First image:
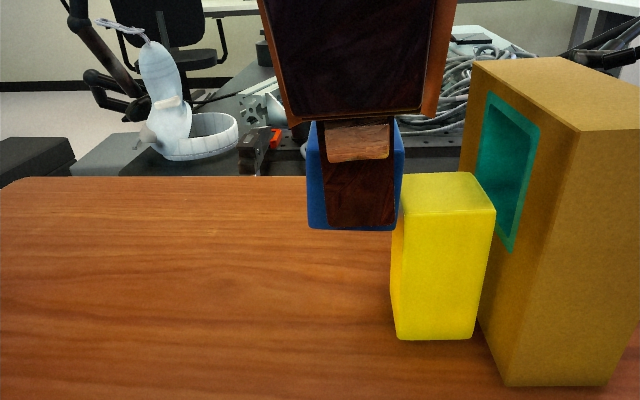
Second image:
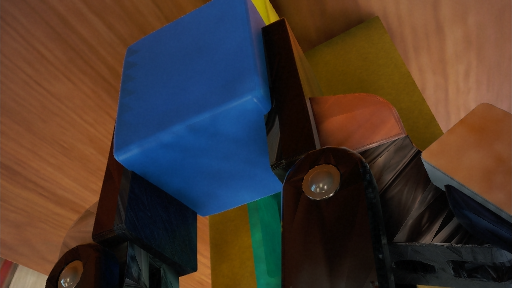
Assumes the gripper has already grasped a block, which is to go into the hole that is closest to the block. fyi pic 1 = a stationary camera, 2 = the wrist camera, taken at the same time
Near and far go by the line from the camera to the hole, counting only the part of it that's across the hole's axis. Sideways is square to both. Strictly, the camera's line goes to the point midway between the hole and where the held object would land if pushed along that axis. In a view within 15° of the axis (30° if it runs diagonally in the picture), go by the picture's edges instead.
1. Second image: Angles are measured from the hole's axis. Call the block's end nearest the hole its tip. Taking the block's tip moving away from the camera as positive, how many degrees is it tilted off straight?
3.6°
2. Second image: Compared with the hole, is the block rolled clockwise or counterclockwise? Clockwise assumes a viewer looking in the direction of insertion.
clockwise
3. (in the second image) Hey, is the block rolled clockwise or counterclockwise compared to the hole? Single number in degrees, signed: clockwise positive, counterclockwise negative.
+2.3
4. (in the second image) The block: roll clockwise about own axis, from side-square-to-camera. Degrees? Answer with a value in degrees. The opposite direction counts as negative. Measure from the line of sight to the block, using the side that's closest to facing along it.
+28.3
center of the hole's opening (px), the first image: (498, 167)
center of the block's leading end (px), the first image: (396, 172)
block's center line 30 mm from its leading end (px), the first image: (310, 170)
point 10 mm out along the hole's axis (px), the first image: (469, 169)
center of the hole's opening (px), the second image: (310, 205)
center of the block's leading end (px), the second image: (251, 145)
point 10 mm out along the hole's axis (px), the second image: (296, 190)
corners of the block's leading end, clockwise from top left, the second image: (198, 119), (297, 76), (322, 180), (201, 221)
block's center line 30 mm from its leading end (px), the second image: (178, 67)
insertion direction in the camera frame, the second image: [0.49, 0.52, 0.70]
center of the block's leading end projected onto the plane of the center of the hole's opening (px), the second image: (309, 205)
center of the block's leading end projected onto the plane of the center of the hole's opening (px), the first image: (499, 168)
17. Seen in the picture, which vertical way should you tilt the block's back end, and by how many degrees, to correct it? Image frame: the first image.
Down, 3.6°
